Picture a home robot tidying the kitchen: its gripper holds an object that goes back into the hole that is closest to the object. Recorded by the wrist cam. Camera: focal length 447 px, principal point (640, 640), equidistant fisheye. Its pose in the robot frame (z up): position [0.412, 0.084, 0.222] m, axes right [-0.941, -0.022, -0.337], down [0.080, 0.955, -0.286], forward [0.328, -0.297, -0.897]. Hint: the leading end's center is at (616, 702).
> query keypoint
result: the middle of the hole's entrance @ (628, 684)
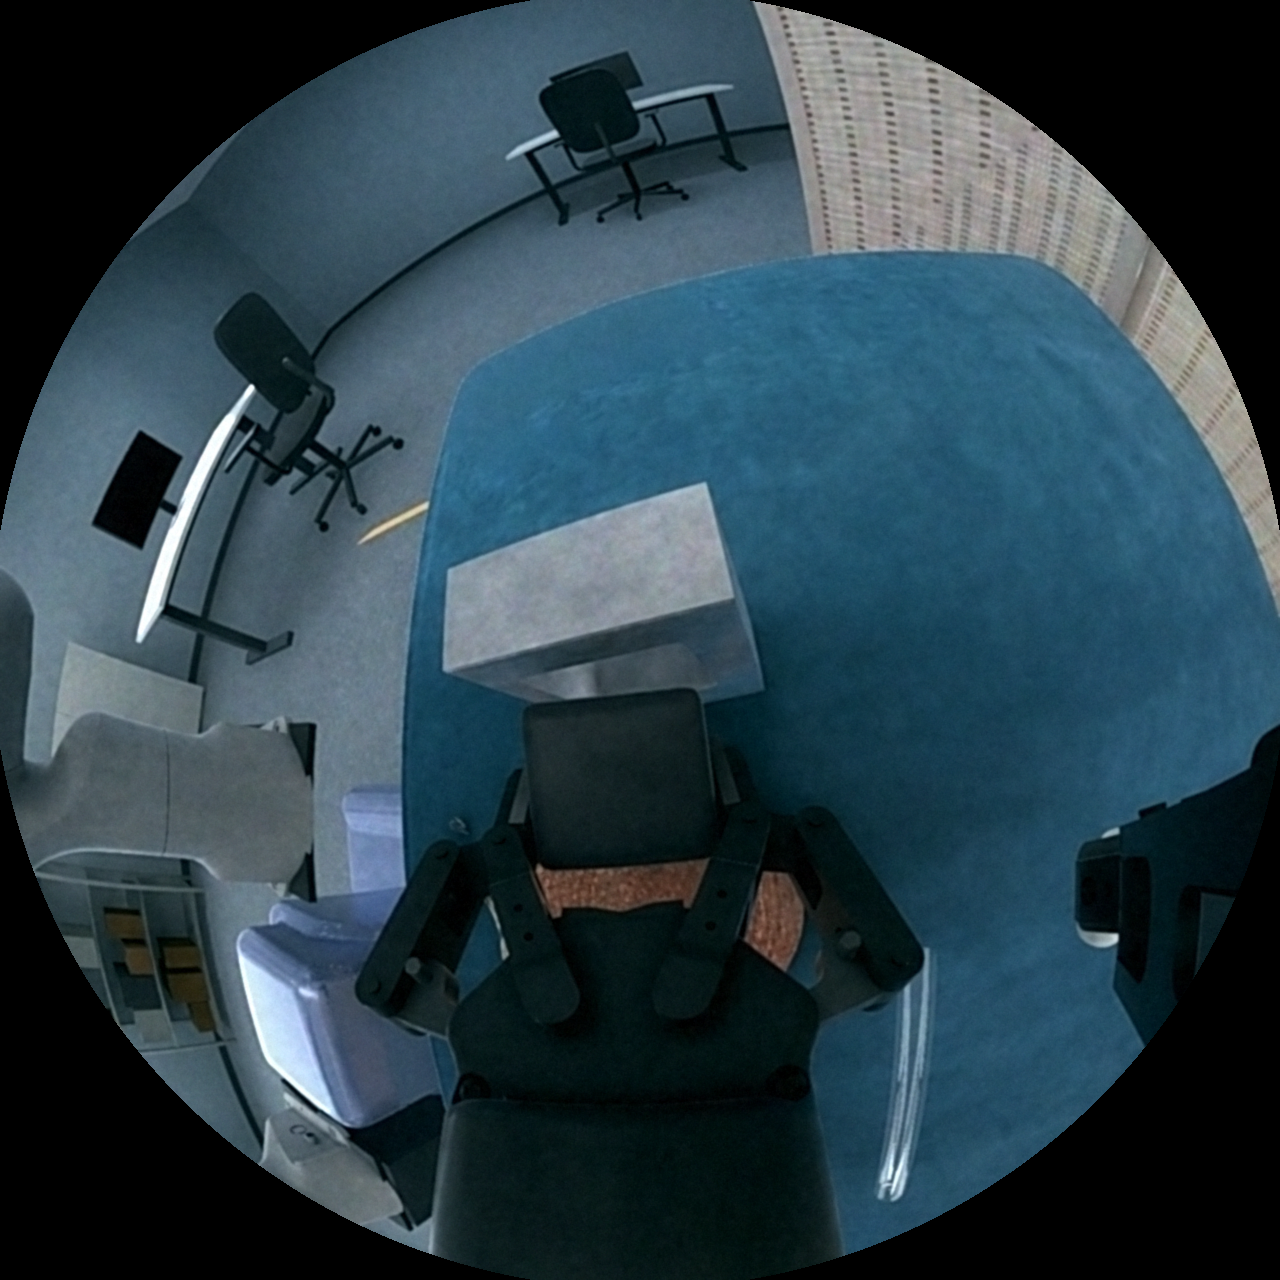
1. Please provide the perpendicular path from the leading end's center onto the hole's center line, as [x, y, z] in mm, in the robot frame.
[-5.0, -0.8, -2.0]
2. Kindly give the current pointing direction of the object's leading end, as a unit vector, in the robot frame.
[0.13, -0.99, 0.10]
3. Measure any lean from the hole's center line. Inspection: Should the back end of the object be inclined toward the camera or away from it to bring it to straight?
The back end should be inclined 6° toward the camera.
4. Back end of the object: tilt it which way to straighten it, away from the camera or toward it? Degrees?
Toward the camera, 6°
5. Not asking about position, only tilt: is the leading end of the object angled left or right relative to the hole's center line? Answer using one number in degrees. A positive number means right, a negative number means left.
-1
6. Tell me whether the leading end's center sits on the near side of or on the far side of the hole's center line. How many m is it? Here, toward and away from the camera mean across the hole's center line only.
0.0001 m to the near side
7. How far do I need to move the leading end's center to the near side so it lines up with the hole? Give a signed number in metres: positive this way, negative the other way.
-0.0001
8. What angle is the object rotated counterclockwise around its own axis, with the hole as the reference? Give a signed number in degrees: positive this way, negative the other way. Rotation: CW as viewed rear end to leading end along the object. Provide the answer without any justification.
-16
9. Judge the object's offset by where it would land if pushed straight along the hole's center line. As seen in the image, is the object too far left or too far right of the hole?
Too far left
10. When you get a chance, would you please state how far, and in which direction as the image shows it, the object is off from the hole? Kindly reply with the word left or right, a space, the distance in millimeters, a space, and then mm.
left 5.4 mm
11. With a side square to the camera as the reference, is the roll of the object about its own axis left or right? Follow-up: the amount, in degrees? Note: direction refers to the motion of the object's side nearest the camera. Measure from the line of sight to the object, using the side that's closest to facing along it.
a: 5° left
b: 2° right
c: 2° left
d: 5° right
a
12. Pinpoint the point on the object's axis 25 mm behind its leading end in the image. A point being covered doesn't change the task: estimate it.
(625, 768)
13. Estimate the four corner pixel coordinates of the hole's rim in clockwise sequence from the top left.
(512, 679), (682, 640), (719, 686), (595, 710)
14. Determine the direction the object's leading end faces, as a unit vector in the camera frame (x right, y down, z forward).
[-0.13, -0.96, 0.25]
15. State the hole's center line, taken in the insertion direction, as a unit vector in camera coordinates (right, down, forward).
[-0.12, -0.93, 0.34]
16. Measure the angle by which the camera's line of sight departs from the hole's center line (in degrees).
75
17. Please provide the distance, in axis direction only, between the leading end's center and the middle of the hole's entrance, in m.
0.0065
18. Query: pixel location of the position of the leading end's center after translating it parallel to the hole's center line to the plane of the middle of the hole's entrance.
(614, 685)
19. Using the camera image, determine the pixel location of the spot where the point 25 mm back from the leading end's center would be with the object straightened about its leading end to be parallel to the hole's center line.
(624, 768)
